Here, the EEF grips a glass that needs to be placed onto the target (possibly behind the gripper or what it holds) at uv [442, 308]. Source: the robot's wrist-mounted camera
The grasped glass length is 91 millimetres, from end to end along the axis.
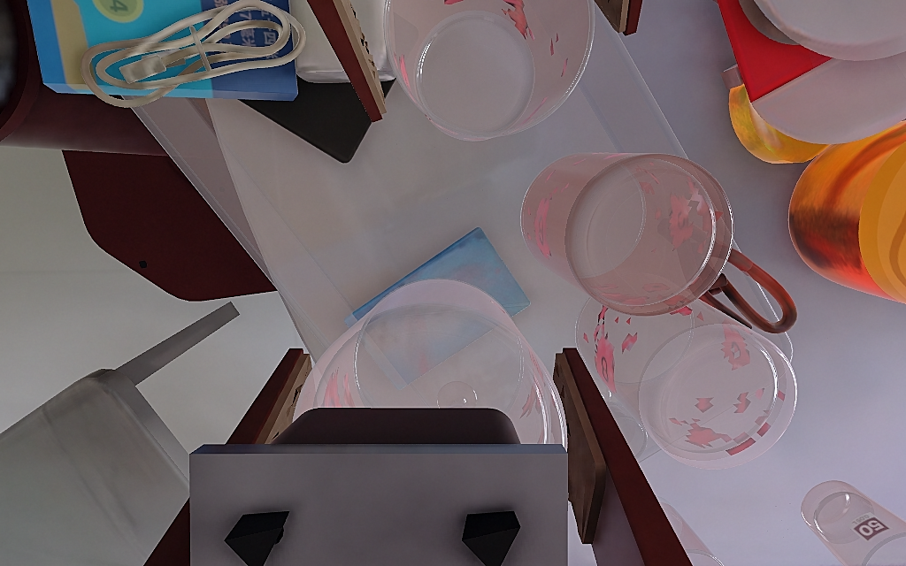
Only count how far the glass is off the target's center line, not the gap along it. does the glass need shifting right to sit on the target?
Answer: yes
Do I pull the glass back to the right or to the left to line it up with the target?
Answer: right
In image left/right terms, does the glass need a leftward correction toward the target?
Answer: No
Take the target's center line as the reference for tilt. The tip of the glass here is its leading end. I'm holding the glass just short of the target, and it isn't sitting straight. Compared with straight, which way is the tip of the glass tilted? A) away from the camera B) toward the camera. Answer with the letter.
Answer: A
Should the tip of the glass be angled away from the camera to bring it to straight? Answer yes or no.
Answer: no
